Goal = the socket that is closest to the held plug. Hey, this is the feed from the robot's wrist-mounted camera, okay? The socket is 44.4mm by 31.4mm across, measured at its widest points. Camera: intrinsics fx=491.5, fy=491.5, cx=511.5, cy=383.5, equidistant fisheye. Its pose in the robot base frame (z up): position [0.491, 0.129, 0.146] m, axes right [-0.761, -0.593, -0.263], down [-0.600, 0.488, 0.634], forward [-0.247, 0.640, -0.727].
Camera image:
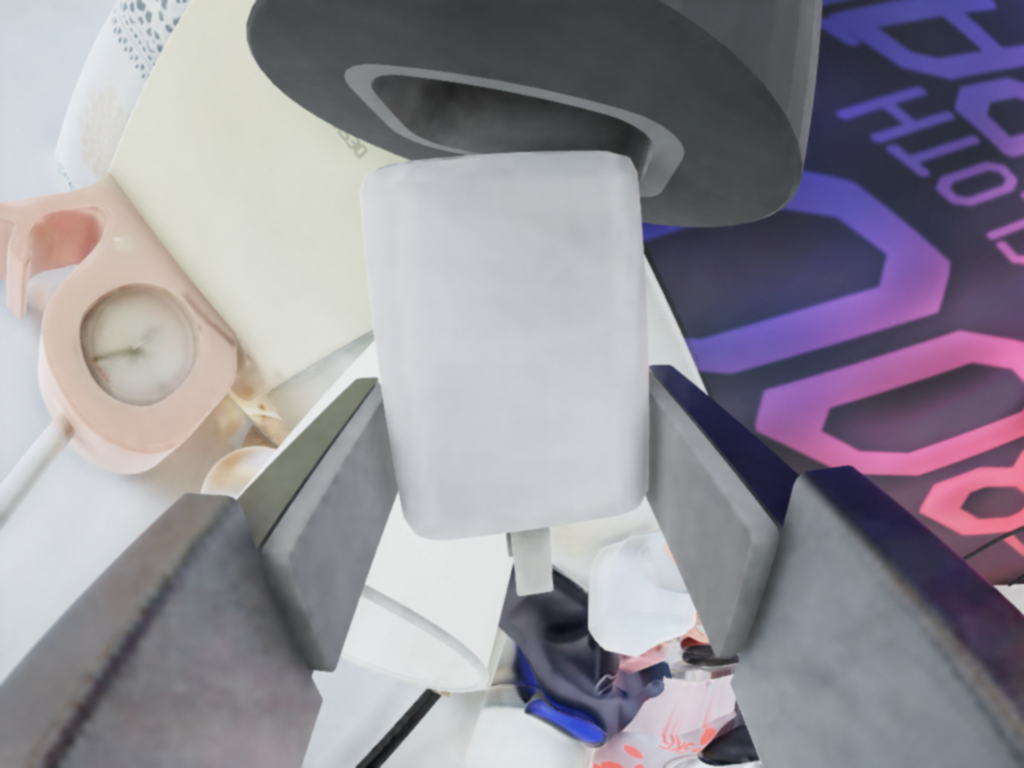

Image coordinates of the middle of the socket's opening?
(512, 132)
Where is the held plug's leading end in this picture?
(495, 167)
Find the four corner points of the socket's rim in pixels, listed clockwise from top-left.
(354, 70), (663, 131), (635, 194), (417, 141)
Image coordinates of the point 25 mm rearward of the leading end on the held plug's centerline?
(508, 327)
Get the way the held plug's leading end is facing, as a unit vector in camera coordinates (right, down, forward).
[-0.08, -0.97, -0.24]
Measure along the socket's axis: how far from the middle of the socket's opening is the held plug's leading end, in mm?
7.6 mm
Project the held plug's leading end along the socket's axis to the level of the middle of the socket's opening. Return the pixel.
(509, 124)
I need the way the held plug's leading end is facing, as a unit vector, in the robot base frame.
[0.70, -0.58, -0.42]
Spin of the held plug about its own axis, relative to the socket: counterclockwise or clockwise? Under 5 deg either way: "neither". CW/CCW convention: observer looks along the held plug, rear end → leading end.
clockwise
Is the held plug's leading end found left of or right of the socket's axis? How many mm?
0.9 mm left
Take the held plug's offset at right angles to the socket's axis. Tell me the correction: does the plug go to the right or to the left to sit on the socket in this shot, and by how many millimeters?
To the right, 0.9 millimeters
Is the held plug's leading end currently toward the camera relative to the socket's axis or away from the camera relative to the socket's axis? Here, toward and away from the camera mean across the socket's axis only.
toward
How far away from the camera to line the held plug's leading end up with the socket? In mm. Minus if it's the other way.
3.2
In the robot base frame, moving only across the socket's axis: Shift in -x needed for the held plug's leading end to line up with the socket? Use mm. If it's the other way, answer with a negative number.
1.0
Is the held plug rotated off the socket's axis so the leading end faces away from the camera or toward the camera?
toward
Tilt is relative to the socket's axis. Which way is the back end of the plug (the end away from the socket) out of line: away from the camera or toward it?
Away from the camera
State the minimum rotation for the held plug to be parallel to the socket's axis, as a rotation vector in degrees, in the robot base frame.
[2, 14, -17]
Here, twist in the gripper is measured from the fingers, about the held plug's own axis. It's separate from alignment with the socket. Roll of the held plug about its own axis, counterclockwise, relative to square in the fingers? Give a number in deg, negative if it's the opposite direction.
-7
